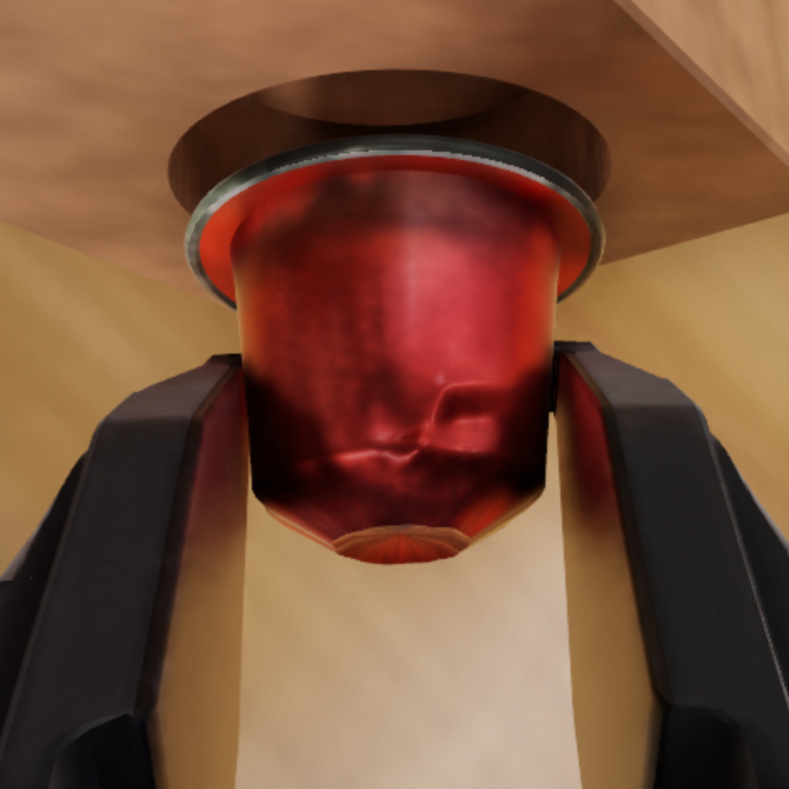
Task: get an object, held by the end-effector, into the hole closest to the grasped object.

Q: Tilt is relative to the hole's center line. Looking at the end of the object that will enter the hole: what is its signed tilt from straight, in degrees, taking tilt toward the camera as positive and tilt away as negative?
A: -6°
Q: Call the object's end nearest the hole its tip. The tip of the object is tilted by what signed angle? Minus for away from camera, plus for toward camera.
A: -6°
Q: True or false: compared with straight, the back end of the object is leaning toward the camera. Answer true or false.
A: true
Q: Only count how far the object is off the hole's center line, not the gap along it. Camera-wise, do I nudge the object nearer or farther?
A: nearer
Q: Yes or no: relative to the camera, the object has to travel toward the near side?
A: Yes
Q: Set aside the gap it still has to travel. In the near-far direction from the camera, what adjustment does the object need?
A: Move it nearer the camera.
